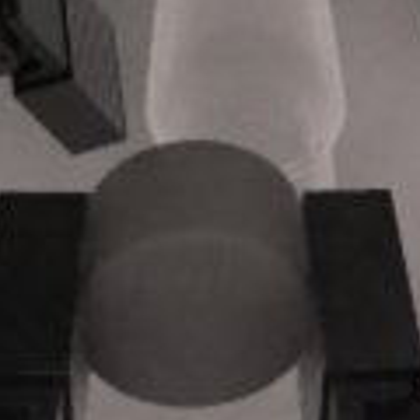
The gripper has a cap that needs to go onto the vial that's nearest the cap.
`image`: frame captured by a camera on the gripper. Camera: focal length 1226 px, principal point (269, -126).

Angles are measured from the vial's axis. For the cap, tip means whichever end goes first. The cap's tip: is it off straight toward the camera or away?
Toward, by 4°.

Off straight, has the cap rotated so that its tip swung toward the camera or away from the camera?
Toward the camera

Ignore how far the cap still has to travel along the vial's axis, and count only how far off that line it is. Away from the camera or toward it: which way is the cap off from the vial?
away

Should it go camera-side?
Yes.

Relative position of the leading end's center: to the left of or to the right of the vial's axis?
left
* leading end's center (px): (193, 223)
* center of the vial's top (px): (248, 191)
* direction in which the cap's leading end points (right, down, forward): [-0.05, -0.45, 0.89]
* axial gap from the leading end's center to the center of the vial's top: 1.9 mm
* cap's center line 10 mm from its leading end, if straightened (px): (191, 301)
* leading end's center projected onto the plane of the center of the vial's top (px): (193, 210)
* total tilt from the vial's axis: 4 degrees
